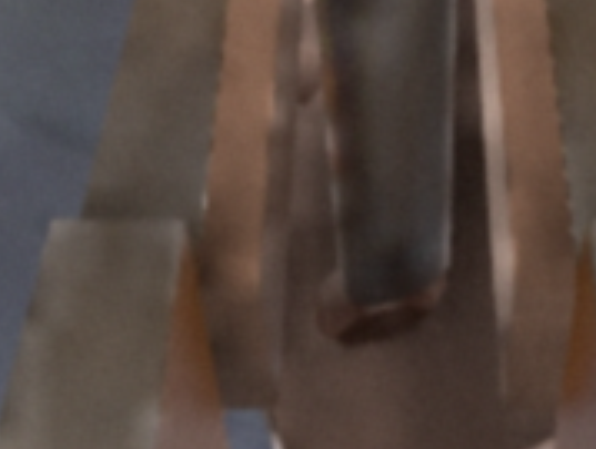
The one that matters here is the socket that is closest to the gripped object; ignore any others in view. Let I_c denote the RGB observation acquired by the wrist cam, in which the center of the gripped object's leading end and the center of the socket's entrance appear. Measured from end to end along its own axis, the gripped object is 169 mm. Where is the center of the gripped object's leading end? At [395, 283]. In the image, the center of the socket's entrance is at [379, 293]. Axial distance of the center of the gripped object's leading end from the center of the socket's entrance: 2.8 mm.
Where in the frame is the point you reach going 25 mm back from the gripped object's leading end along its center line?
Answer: [392, 84]
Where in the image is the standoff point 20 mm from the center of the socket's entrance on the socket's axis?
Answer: [368, 179]
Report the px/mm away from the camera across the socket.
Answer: 10.6
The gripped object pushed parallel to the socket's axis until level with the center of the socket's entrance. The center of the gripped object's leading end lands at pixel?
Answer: [396, 298]
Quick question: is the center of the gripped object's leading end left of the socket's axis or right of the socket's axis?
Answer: right
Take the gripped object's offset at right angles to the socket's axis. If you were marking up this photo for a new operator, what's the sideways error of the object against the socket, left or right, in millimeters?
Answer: Right, 1.6 mm
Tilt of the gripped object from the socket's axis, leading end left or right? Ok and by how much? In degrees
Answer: left, 3°
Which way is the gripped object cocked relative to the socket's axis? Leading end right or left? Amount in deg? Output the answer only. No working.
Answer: left, 3°
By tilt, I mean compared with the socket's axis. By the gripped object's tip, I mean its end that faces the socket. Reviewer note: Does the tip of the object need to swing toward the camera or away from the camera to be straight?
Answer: The tip needs to swing 11° away from the camera.
